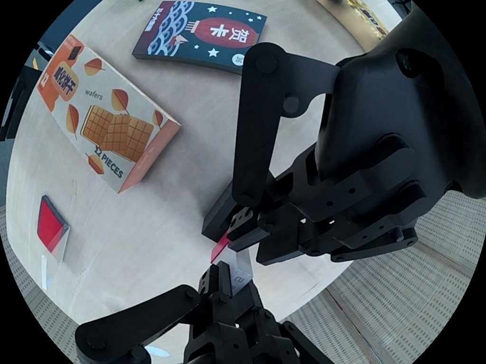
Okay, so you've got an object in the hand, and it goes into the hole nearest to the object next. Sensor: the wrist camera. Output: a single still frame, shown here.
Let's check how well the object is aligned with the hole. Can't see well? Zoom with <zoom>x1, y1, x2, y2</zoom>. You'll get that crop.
<zoom>190, 170, 330, 310</zoom>
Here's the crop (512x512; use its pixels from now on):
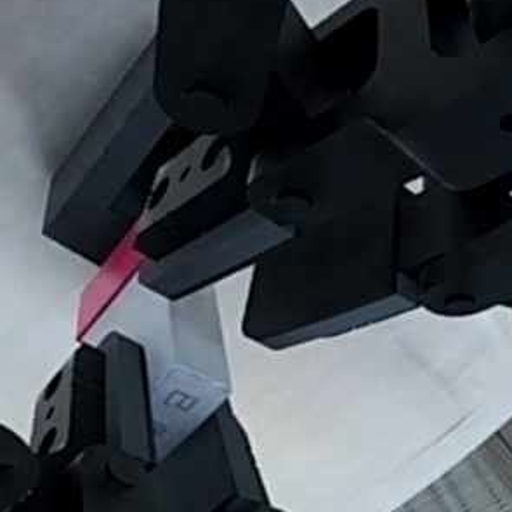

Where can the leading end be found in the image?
(143, 263)

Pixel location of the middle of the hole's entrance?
(182, 170)

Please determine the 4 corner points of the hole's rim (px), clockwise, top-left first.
(196, 88), (258, 130), (168, 245), (106, 209)

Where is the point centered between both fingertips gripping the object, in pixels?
(143, 407)

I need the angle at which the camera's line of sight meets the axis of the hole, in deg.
24 degrees

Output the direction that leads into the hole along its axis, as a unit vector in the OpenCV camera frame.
[-0.14, -0.20, 0.97]

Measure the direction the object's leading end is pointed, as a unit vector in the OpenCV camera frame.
[-0.10, -0.18, 0.98]

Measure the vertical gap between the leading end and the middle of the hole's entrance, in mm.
5.1 mm

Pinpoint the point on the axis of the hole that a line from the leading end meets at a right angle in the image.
(184, 178)

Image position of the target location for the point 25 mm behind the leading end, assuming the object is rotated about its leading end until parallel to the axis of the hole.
(150, 315)

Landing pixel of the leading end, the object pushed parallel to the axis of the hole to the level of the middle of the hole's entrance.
(141, 253)

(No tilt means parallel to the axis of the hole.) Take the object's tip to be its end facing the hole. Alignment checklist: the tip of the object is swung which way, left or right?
right

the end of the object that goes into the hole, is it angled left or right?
right

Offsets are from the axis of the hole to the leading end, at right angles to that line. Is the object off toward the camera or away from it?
away

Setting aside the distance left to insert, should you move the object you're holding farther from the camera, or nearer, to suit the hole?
Nearer

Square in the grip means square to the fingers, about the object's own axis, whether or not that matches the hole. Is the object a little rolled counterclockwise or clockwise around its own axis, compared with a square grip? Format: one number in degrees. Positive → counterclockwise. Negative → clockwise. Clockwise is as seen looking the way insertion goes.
0
